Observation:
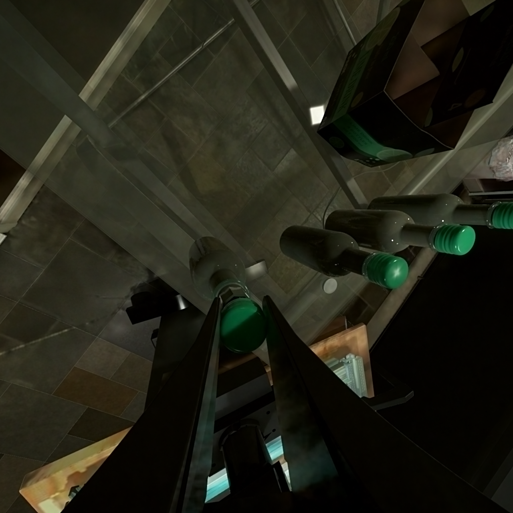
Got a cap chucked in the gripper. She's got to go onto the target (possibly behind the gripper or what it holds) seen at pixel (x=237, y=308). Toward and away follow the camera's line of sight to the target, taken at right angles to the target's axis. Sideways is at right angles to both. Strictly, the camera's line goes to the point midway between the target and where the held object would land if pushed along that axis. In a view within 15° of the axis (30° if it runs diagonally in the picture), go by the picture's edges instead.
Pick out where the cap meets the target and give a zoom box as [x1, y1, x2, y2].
[190, 250, 290, 350]
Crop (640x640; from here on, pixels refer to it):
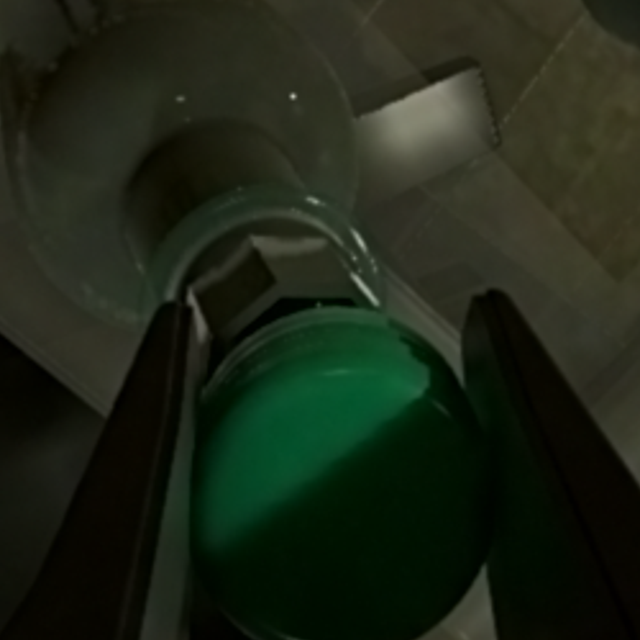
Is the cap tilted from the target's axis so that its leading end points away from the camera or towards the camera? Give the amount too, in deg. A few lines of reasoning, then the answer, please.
If it were straight, the cap would be seen about 32° from end-on
It's seen about 18° from end-on
Its back end leans 32 - 18 = 14° towards the camera, so its leading end points away from the camera
=> away, 14 degrees
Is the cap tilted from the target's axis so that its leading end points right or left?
right
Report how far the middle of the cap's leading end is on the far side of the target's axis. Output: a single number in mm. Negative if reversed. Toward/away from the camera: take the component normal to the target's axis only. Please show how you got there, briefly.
Leading end at (334, 447), target at (304, 376)
Gap along the axis ≈ 7.5 mm
Pushed straight on, it lands at (313, 409)
Its miss has a component of 33.2 px away from the camera
Scale that way ≈ 9.29 px/mm
Offset = 33.2 / 9.29 = 3.6 mm
=> 3.6
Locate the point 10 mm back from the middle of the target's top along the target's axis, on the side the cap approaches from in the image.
(331, 426)
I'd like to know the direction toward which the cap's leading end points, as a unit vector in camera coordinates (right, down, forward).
[-0.11, -0.03, 0.99]
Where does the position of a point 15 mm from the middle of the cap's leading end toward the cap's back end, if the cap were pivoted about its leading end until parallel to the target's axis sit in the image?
(382, 537)
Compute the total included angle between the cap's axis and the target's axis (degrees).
16 degrees
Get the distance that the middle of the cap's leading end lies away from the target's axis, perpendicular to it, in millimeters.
3.6 mm
